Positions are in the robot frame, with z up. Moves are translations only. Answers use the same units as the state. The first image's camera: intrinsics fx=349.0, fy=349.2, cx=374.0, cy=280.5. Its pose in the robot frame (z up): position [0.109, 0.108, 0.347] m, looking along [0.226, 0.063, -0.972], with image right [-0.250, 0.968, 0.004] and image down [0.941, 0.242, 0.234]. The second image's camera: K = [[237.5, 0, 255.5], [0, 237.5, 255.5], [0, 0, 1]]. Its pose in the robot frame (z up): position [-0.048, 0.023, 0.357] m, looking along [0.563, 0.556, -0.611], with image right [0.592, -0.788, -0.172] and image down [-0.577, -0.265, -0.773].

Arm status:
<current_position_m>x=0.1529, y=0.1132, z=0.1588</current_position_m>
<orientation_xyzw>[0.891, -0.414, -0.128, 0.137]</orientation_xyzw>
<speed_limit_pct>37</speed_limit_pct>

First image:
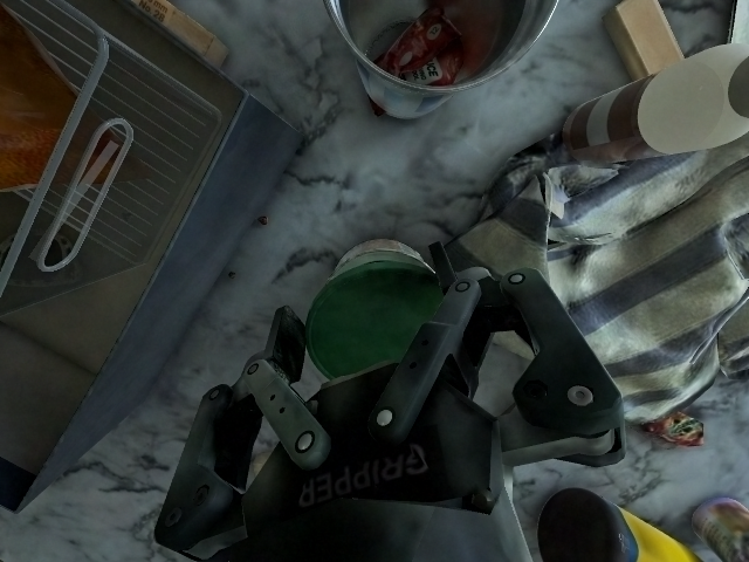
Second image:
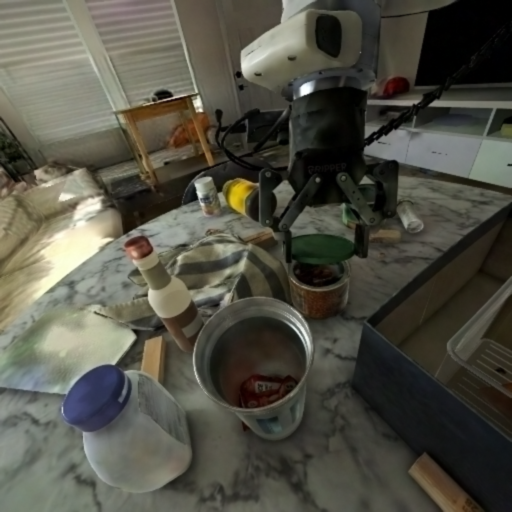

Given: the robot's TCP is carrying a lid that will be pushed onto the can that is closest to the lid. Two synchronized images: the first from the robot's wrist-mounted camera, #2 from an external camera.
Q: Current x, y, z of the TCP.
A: x=0.1529, y=0.1132, z=0.1588
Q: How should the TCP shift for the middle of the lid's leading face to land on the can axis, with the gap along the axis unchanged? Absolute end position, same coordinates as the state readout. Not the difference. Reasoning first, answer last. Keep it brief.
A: Now at x=0.1529, y=0.1132, z=0.1588
Move by x=-0.0006, y=-0.0009, z=0.0000
x: 0.1529 - 0.0006 = 0.1523
y: 0.1132 - 0.0009 = 0.1123
z: 0.1588 + 0.0000 = 0.1588
So: x=0.1523, y=0.1123, z=0.1588
